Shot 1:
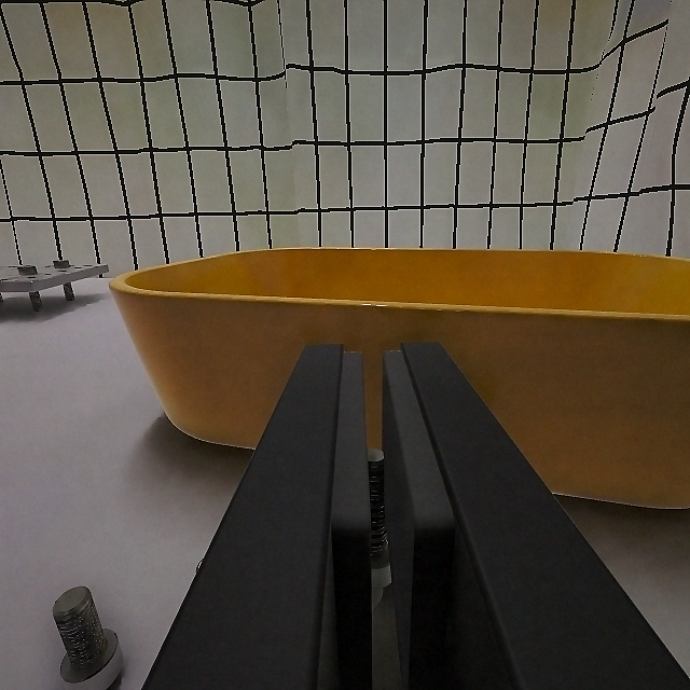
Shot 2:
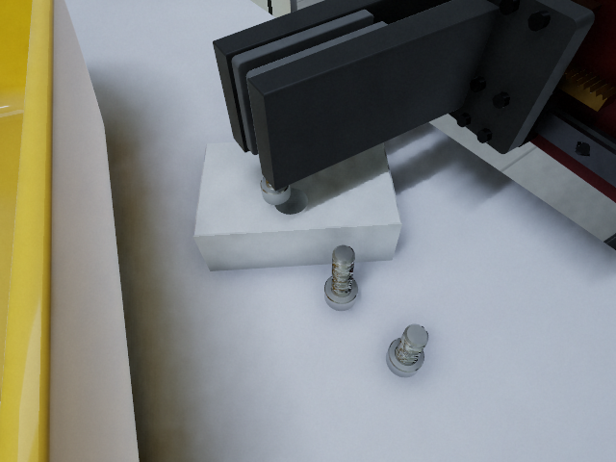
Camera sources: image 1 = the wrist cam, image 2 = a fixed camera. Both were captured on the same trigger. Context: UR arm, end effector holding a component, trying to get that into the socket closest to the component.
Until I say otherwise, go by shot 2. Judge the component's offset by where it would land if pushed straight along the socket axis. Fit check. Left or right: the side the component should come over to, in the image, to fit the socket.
Right

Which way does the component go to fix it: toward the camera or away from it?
Toward the camera, 2.1 mm.

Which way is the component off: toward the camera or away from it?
Away from the camera, 2.1 mm.
